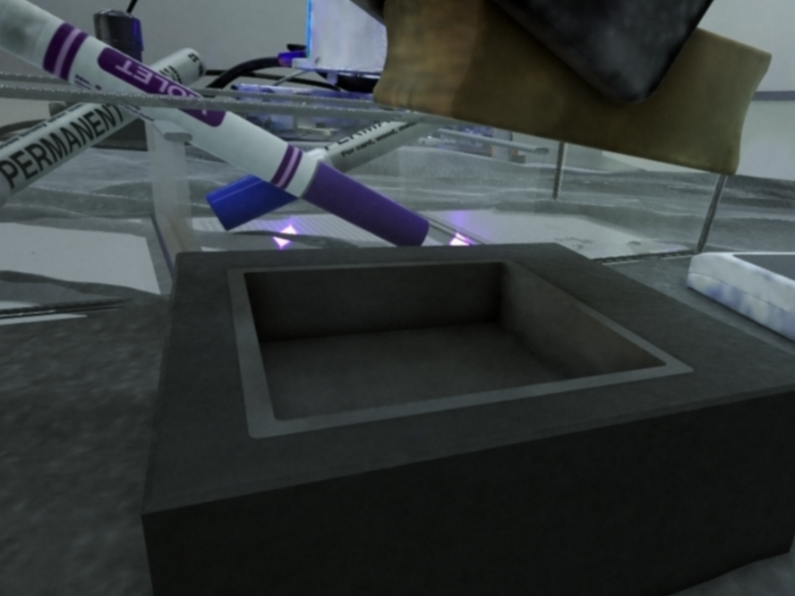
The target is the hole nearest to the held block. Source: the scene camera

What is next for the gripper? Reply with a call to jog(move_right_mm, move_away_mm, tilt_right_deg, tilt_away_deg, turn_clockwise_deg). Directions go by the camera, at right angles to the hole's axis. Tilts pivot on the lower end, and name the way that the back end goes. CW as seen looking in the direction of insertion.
jog(-14.9, -23.2, -6, -3, -3)
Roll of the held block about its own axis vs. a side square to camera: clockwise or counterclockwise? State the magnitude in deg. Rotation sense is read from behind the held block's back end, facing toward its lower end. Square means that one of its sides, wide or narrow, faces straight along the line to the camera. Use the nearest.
26° counterclockwise
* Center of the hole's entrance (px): (430, 313)
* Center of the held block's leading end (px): (534, 136)
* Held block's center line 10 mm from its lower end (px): (546, 76)
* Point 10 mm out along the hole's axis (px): (433, 249)
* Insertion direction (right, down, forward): [-0.08, 0.93, 0.35]
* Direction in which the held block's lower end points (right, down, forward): [-0.19, 0.93, 0.30]
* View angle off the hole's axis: 70°
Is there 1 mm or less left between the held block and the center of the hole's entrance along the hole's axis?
No
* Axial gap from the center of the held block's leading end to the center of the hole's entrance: 26.1 mm
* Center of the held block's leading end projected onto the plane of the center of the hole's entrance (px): (520, 277)
